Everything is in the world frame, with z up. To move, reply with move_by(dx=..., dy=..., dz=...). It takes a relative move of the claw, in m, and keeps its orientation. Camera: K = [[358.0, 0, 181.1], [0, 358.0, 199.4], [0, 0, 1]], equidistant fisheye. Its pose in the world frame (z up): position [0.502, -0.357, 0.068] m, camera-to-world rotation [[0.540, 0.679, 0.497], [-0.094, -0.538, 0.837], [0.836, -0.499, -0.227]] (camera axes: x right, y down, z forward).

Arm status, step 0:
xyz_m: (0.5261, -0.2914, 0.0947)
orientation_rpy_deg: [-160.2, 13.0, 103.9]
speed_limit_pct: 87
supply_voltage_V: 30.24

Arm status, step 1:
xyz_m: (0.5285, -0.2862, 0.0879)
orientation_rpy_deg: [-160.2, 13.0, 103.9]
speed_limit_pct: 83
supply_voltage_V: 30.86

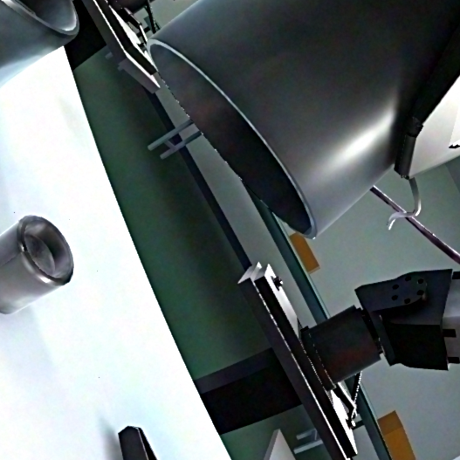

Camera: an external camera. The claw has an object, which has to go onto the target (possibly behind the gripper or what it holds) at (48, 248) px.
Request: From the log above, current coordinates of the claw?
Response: (0.5285, -0.2862, 0.0879)
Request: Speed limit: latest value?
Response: 83%
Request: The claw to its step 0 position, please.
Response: move_by(dx=-0.0024, dy=-0.0052, dz=0.0068)
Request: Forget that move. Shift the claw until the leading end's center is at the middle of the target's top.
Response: move_by(dx=-0.0042, dy=-0.0059, dz=-0.0446)
